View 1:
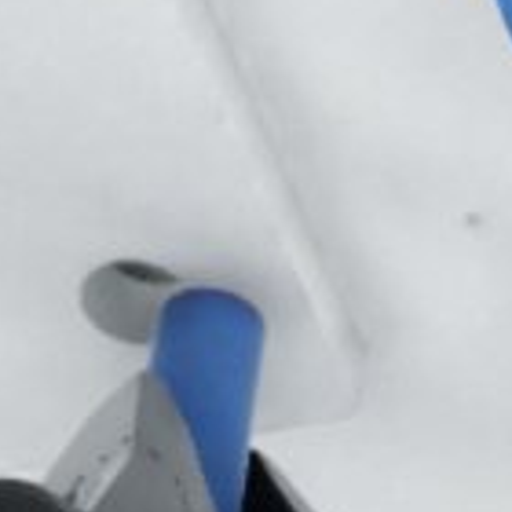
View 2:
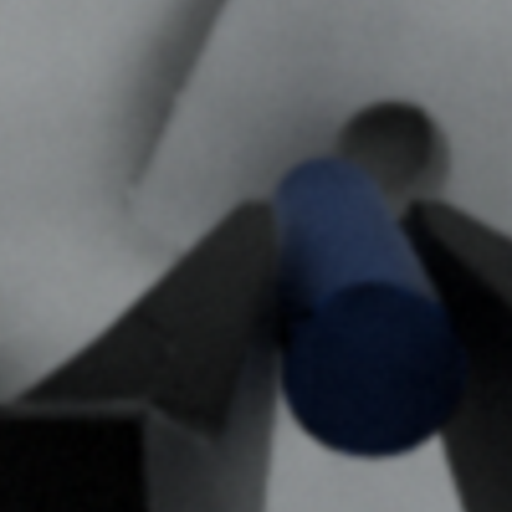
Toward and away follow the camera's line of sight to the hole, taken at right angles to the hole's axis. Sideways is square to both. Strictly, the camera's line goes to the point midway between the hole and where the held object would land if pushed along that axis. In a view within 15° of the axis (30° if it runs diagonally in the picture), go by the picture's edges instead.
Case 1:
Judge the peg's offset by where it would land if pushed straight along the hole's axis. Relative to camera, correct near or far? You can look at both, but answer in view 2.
Near
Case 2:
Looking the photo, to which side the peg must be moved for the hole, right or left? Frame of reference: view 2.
Right
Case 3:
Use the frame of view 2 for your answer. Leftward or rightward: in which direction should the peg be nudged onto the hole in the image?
Rightward
